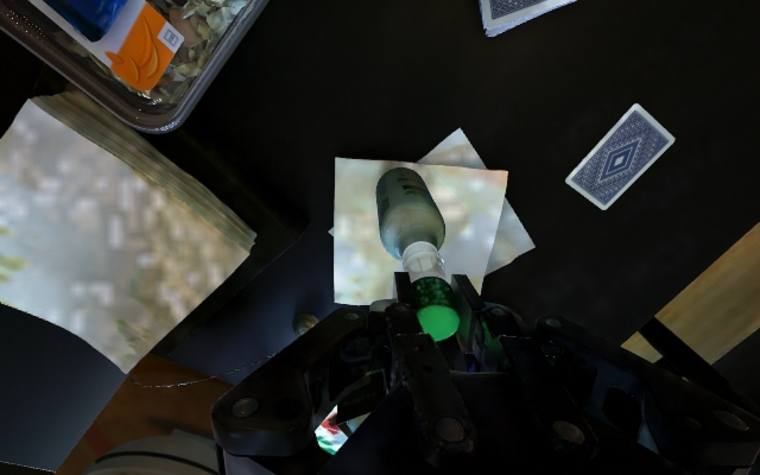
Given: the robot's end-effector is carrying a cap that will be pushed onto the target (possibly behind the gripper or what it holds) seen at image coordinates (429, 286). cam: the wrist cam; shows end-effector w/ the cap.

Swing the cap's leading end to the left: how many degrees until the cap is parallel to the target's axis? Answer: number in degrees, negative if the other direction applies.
1
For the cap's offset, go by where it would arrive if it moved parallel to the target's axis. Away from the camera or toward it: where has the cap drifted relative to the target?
Toward it
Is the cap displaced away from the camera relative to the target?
No
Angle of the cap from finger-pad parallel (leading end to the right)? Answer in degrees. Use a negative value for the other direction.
-1
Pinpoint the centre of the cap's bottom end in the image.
(428, 296)
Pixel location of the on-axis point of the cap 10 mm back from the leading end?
(431, 309)
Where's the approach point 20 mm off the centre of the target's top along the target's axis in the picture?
(436, 311)
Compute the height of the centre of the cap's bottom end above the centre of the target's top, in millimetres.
12
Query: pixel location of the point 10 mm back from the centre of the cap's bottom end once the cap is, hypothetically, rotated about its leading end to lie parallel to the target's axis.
(431, 308)
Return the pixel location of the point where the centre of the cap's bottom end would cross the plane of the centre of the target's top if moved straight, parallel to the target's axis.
(424, 282)
